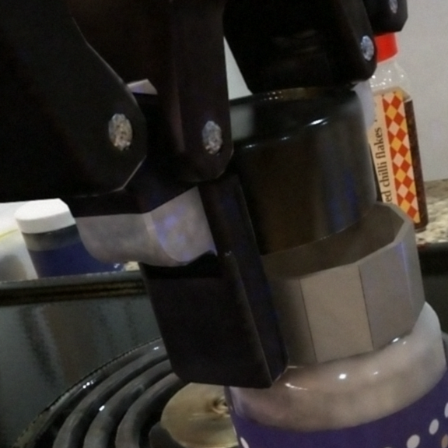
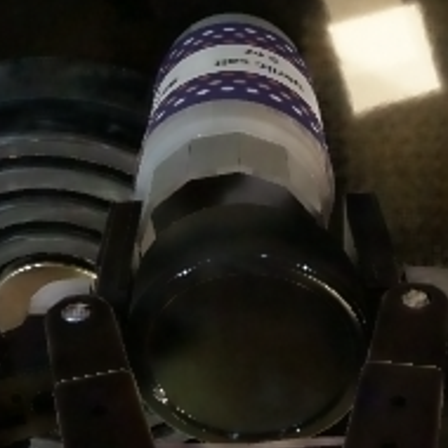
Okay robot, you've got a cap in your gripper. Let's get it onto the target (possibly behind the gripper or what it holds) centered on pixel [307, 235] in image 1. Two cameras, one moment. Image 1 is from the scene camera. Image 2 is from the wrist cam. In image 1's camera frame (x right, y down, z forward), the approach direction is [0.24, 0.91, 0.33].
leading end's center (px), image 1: (260, 219)
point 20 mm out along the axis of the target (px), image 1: (286, 136)
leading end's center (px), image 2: (245, 300)
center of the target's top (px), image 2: (231, 254)
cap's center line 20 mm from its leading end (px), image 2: (248, 359)
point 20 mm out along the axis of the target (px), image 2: (231, 310)
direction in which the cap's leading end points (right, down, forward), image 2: [-0.04, -0.31, 0.95]
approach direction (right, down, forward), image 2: [-0.04, -0.33, 0.94]
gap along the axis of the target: 5 mm
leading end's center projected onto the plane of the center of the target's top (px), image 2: (245, 288)
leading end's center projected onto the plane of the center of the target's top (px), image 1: (265, 240)
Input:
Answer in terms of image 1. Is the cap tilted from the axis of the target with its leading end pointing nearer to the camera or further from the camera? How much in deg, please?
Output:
further, 1°
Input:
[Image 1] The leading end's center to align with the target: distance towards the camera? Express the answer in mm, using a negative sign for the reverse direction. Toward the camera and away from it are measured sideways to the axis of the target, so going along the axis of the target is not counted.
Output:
2
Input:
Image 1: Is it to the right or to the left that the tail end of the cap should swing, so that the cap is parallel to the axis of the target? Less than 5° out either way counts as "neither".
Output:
neither
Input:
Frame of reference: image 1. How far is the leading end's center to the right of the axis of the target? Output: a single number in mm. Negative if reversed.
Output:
-8
